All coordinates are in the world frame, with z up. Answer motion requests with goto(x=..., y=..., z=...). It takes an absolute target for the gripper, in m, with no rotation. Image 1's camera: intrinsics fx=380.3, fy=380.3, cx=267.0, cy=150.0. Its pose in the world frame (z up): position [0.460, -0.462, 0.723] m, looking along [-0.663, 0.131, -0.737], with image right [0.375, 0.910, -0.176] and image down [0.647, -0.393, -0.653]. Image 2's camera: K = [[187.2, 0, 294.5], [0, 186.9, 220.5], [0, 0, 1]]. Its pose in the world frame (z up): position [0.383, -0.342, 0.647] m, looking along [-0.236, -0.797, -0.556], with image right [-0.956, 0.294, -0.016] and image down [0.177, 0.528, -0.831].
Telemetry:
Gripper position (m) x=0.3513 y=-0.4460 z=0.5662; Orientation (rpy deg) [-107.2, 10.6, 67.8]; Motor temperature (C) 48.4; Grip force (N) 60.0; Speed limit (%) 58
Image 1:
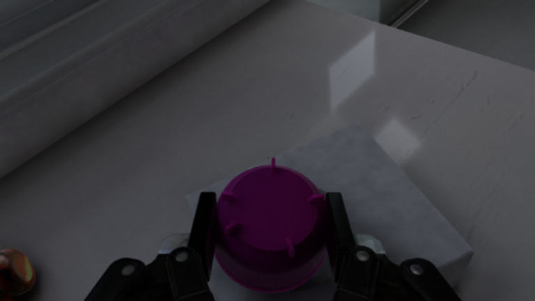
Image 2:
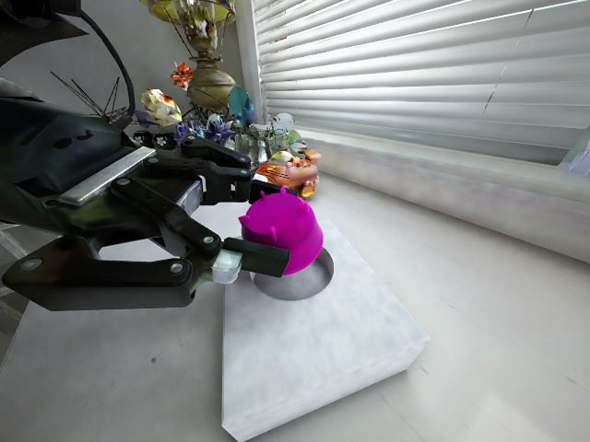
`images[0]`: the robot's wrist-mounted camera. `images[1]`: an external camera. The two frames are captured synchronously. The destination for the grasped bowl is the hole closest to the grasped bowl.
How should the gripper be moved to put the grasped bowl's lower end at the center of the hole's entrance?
goto(x=0.3491, y=-0.4347, z=0.5526)
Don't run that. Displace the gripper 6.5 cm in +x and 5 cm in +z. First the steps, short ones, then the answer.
Now at x=0.3513 y=-0.4460 z=0.5662
Move by x=0.0650 y=0.0000 z=0.0500
x: 0.3513 + 0.0650 = 0.4163
y: -0.4460 + 0.0000 = -0.4460
z: 0.5662 + 0.0500 = 0.6162
Final answer: goto(x=0.4163, y=-0.4460, z=0.6162)
